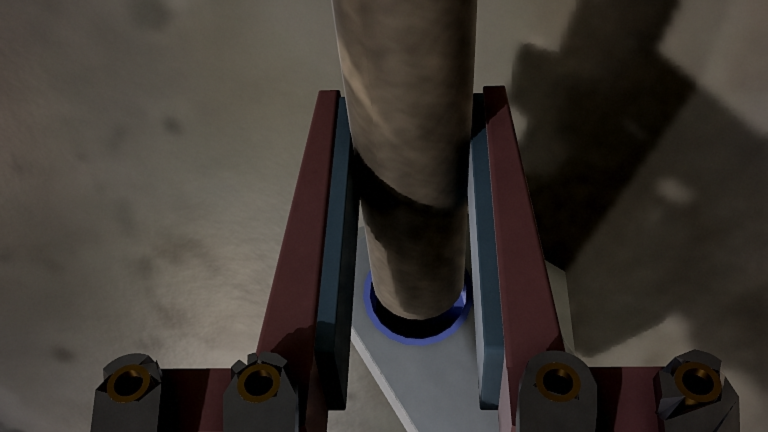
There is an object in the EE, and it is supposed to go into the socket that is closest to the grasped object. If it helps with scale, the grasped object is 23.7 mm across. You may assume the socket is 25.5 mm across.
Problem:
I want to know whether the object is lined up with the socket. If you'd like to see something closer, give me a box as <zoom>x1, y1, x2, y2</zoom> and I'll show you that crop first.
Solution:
<zoom>220, 90, 540, 410</zoom>
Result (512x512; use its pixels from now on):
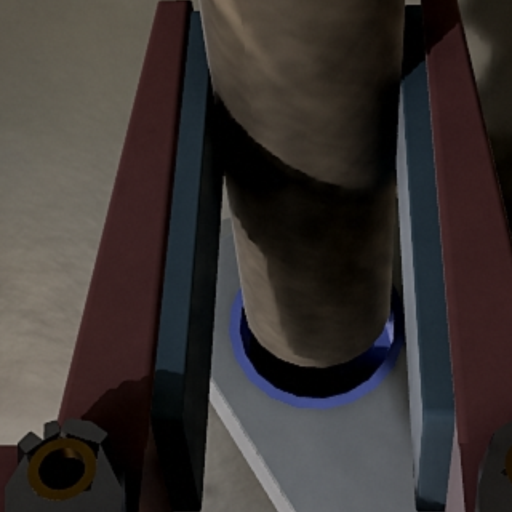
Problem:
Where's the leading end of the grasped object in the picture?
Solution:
(317, 305)
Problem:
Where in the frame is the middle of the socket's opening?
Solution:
(316, 323)
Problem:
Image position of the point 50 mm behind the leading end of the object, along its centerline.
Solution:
(308, 131)
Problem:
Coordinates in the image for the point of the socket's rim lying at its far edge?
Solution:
(309, 252)
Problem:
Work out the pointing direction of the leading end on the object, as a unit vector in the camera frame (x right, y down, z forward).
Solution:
[0.06, 0.52, 0.85]
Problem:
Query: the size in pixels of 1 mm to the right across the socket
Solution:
6.0
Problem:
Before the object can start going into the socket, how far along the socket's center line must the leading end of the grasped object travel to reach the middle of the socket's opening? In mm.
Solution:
3.8 mm
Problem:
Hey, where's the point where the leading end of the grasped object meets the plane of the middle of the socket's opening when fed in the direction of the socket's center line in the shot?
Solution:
(318, 313)
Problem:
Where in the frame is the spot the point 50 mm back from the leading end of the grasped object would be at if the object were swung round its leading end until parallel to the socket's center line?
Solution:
(303, 165)
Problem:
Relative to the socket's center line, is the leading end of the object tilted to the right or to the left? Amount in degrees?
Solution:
left, 1°
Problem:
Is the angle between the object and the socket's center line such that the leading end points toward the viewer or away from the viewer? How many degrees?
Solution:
toward, 6°
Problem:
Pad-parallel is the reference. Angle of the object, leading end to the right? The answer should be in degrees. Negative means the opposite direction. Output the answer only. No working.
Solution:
0
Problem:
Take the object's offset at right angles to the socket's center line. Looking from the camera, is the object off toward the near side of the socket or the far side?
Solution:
Far side
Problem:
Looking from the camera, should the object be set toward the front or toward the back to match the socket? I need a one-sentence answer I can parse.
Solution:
It should be set toward the front.
